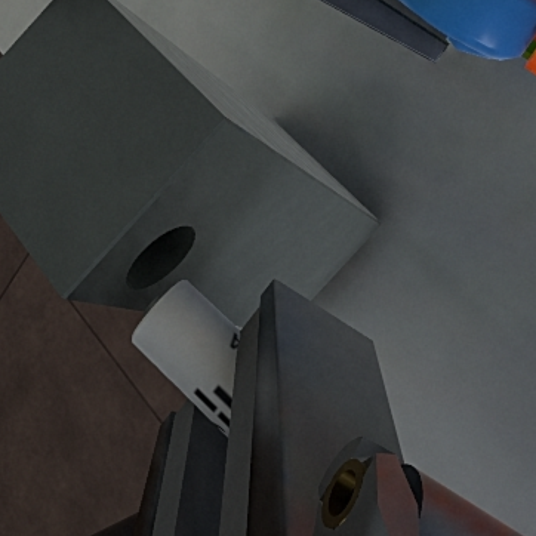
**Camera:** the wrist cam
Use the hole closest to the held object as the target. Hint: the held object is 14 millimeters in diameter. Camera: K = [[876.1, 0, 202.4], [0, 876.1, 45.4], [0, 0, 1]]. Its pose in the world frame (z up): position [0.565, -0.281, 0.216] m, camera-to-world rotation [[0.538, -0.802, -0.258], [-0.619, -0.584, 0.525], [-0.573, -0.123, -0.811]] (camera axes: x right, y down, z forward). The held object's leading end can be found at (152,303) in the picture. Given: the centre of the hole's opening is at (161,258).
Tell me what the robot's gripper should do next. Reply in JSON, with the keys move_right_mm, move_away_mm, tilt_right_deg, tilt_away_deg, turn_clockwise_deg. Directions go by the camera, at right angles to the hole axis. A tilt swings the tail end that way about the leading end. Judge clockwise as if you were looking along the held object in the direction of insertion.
{"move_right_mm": 6.1, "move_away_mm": -4.3, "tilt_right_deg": -7, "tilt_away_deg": -14, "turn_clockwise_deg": 0}

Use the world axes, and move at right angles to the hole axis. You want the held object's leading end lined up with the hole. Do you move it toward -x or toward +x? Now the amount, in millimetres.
7.5 mm +x

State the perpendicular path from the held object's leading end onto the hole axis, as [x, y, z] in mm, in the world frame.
[7.5, 0.0, 0.5]

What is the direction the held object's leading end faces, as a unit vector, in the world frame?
[0.02, 0.96, 0.27]
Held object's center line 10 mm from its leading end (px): (194,344)
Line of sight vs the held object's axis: 82°
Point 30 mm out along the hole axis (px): (274,393)
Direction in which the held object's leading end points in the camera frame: [-0.74, -0.61, 0.28]
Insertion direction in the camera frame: [-0.62, -0.58, 0.53]
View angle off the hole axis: 66°
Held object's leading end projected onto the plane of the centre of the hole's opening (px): (140,289)
